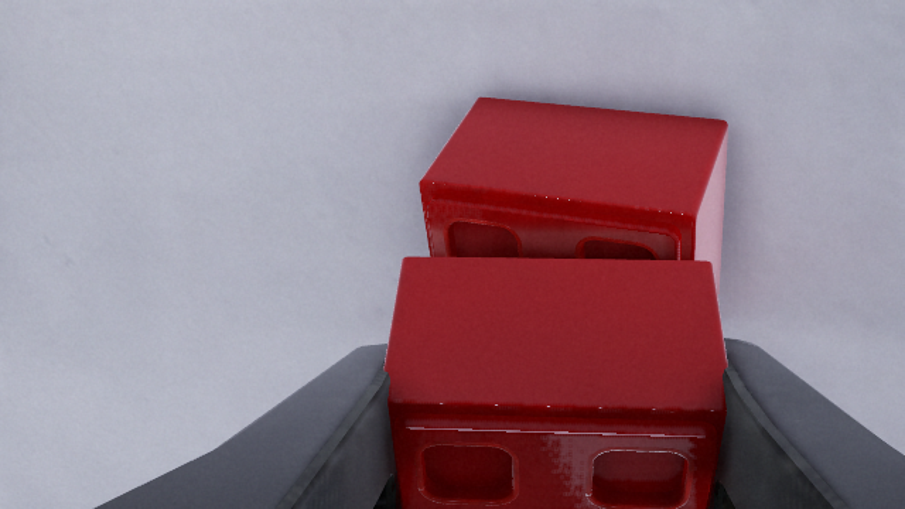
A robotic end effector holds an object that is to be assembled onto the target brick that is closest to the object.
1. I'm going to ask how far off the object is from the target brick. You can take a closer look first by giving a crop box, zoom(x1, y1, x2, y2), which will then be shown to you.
zoom(290, 29, 770, 509)
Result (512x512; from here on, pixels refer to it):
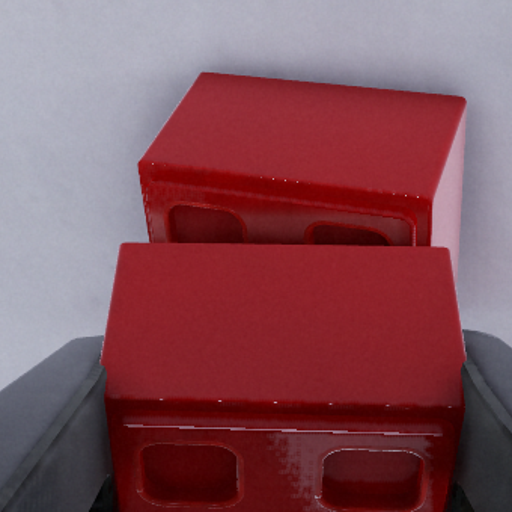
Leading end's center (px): (280, 354)
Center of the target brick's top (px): (279, 306)
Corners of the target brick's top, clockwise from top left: (141, 181), (415, 218), (409, 425), (171, 377)
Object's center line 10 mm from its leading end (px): (279, 432)
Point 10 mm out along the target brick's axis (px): (250, 370)
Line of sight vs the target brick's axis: 45 degrees
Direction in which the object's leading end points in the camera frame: [0.08, -0.67, 0.74]
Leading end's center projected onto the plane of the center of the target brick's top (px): (298, 312)
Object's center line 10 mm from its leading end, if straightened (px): (250, 424)
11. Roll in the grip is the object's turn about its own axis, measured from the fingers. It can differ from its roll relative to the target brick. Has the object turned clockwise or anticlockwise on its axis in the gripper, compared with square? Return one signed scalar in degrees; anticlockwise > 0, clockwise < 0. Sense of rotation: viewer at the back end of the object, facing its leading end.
0
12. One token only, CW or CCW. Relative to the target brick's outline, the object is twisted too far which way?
CW
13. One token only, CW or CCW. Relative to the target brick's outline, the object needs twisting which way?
CCW
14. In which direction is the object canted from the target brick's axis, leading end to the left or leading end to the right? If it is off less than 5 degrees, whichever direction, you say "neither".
Left
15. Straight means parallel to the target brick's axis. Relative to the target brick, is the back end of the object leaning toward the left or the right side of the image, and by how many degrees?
Toward the right side, 17 degrees
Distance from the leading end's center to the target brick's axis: 2.2 mm
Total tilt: 17 degrees
